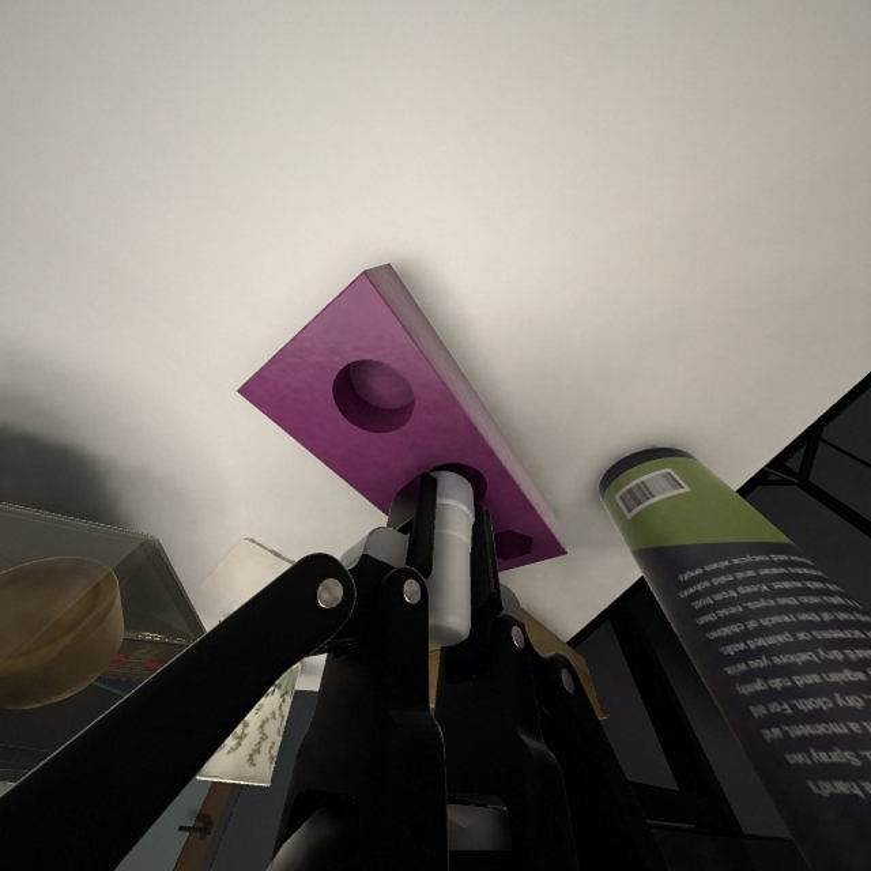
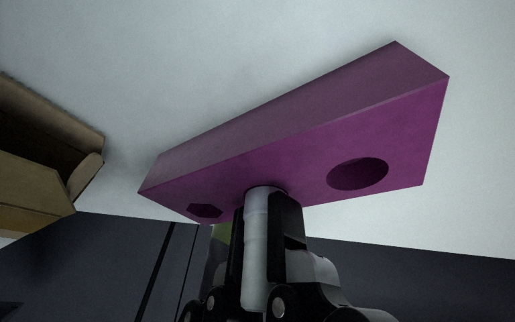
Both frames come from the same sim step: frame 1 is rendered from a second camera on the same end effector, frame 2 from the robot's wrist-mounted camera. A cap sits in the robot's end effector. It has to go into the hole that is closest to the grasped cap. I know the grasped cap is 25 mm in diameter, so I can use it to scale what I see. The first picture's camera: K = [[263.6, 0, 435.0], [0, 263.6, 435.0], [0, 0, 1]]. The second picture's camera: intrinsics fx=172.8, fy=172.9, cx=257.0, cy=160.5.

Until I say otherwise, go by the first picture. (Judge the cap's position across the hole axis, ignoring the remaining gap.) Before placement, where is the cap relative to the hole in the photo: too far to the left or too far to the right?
It's too far to the left.
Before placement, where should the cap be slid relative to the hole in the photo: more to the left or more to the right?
It should be slid more to the right.
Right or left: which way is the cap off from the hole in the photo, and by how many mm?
Left, 4.6 mm
